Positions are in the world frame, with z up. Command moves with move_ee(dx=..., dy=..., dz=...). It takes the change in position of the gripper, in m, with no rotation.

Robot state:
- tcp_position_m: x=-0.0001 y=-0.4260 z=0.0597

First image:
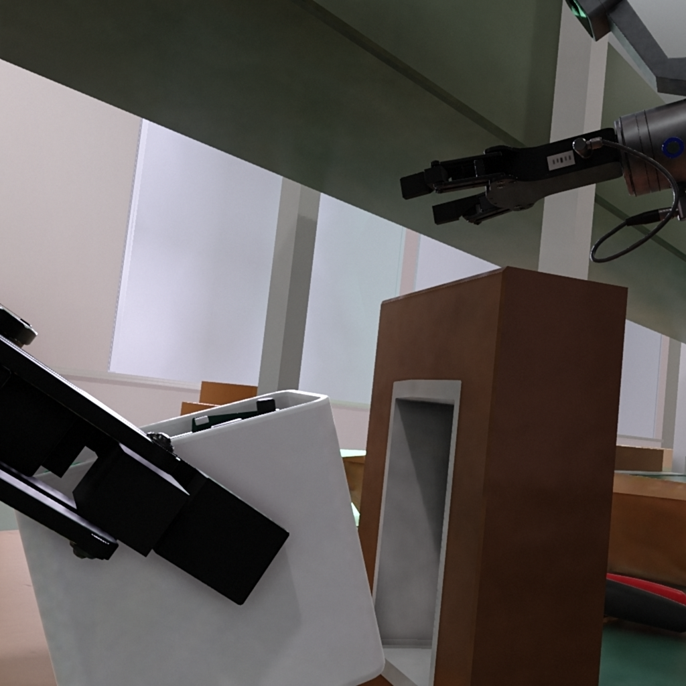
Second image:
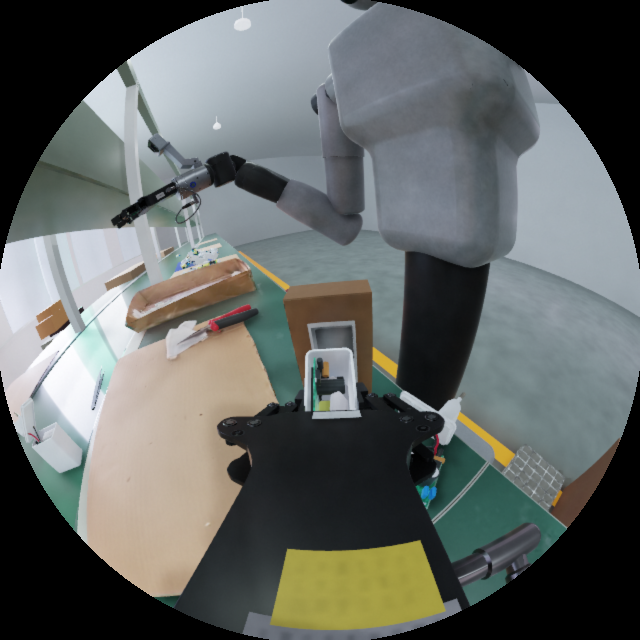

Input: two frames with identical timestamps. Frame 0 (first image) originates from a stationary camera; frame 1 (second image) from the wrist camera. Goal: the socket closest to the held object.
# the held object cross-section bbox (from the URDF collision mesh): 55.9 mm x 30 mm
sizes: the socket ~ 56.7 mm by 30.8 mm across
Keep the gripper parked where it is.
move_ee(dx=0.0000, dy=0.0000, dz=0.0000)
